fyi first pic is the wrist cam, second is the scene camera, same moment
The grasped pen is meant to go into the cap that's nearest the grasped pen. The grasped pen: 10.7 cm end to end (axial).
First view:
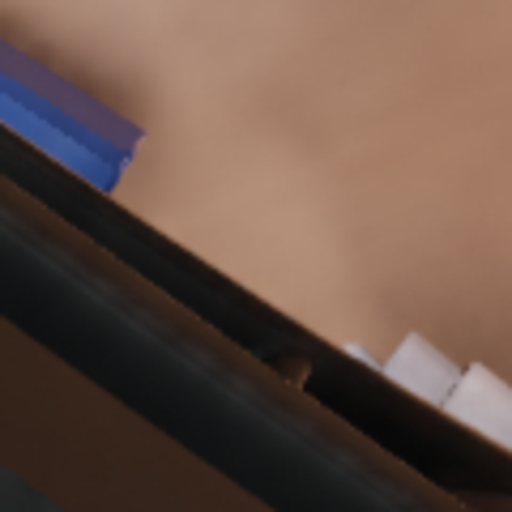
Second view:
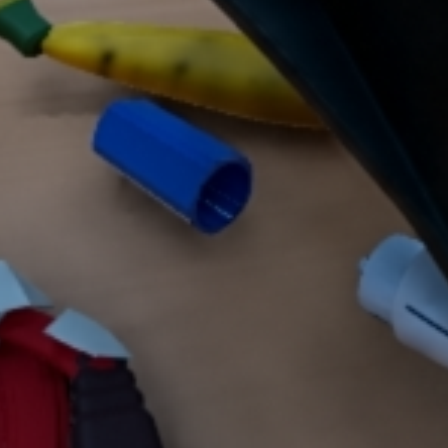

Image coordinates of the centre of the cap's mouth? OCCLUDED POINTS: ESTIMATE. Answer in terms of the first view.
[104, 195]

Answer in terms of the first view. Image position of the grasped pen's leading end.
[338, 348]

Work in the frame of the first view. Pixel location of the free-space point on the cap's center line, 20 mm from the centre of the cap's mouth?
[248, 291]

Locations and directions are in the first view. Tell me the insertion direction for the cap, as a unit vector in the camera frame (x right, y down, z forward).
[-0.83, -0.55, -0.11]

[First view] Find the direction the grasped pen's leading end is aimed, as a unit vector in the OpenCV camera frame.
[-0.78, -0.63, 0.04]

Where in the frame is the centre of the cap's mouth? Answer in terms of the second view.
[223, 196]

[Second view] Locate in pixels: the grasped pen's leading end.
[361, 262]

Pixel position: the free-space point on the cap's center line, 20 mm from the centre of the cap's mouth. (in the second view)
[301, 245]

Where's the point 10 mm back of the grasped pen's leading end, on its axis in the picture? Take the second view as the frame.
[409, 285]

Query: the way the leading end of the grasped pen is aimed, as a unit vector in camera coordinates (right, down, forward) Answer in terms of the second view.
[-0.68, -0.34, 0.65]

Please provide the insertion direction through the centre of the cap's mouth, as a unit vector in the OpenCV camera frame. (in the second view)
[-0.71, -0.47, 0.53]

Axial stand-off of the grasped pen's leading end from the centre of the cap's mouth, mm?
32 mm

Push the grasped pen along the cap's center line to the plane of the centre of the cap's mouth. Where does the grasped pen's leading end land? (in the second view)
[229, 180]

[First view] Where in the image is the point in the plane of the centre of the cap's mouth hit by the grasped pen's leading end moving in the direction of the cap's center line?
[104, 193]

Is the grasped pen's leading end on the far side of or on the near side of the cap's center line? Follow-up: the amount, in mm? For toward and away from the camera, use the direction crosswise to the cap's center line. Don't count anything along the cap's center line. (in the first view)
3 mm to the near side

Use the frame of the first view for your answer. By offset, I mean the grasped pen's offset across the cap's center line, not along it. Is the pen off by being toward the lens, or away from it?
Toward the lens, 3 mm.

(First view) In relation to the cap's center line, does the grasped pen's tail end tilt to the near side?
Yes

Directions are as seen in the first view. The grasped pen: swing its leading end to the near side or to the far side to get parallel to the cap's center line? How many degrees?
8° to the near side

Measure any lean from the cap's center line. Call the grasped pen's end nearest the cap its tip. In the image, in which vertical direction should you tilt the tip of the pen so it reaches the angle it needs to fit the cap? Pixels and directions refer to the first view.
Down

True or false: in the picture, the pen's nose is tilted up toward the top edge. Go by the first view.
True

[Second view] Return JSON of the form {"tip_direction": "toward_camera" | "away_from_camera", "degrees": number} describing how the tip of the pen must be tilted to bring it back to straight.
{"tip_direction": "toward_camera", "degrees": 8}

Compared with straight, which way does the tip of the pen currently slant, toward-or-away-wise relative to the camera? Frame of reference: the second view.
Away from the camera
